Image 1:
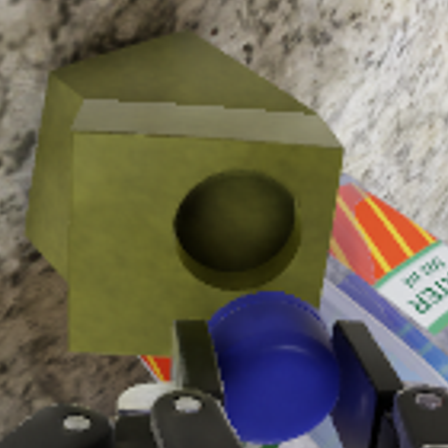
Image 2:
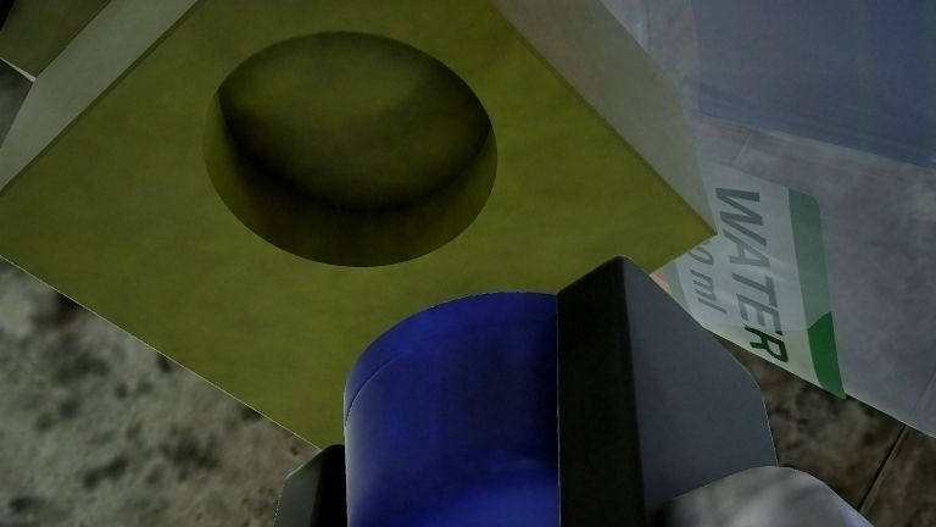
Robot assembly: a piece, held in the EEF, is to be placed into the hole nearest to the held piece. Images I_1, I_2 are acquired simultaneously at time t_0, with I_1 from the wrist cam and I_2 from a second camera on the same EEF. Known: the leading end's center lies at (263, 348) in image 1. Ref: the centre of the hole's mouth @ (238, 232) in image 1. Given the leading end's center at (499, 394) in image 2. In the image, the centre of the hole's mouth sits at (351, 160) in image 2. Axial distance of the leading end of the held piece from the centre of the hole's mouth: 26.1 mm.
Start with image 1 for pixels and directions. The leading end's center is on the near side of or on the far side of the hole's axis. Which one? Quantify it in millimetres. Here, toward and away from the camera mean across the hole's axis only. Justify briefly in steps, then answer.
Image 1: leading end at (263, 348), hole at (238, 232)
Image 2: leading end at (499, 394), hole at (351, 160)
Let g be the gap along the axis, d the offset away from image 1's camera, and s the offset to the right in image 1
s ≈ -0.1 mm
In image 1 it looks 27.2 mm out along the axis: 0.4 g + 0.92 d = 27.2
In image 2 it looks 21.4 mm out along the axis: 0.61 g + 0.29 d - 0.73 s = 21.4
Solving: g = 26.4 mm, d = 18.1 mm
Final answer: 18.1 mm to the far side

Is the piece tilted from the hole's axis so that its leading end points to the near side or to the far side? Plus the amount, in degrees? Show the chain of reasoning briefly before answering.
If it were straight, the piece would be seen about 32° from end-on
It's seen about 37° from end-on
Its tail end leans 37 - 32 = 5° to the far side, so its leading end points to the near side
Final answer: 5° to the near side
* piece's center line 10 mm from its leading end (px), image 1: (269, 374)
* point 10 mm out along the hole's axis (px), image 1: (241, 248)
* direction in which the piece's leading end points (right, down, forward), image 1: [-0.06, -0.52, 0.85]
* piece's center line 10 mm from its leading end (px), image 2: (511, 480)
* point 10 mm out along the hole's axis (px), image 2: (345, 218)
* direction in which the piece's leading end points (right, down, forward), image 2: [-0.09, -0.71, 0.70]
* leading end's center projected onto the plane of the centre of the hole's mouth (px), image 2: (490, 223)
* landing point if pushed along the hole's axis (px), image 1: (251, 295)

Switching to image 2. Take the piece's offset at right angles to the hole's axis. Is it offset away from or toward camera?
Away
